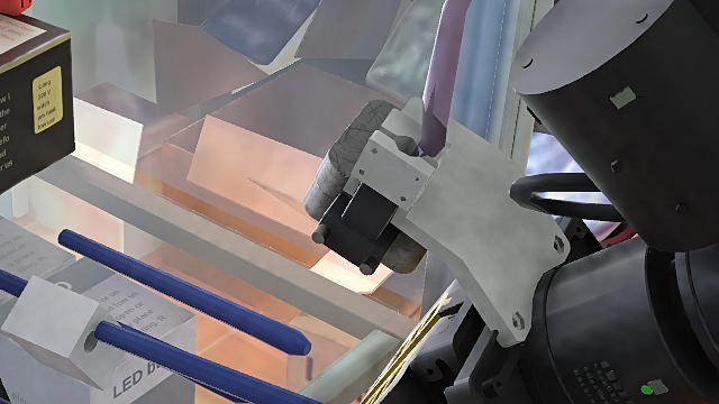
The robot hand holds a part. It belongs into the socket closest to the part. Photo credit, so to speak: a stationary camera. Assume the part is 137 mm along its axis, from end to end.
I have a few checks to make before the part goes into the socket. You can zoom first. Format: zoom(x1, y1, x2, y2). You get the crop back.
zoom(60, 270, 180, 390)
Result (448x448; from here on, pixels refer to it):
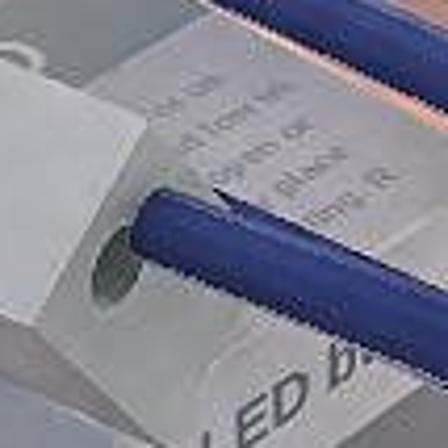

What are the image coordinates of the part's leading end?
(151, 222)

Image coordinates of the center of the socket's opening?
(118, 266)

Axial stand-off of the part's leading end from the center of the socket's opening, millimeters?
2 mm

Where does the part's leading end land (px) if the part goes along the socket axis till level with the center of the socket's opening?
(133, 215)

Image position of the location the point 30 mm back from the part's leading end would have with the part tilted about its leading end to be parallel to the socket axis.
(395, 326)

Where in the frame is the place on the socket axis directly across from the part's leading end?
(135, 273)

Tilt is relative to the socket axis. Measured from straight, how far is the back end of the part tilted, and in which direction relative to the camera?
4.1°, away from the camera

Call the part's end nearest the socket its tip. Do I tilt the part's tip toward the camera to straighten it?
No.

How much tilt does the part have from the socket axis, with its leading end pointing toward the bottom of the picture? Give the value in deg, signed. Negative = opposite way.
1.3

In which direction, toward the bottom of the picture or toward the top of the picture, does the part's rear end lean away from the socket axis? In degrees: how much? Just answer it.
Up, 1.3 degrees

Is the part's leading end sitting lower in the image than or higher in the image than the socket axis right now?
Higher
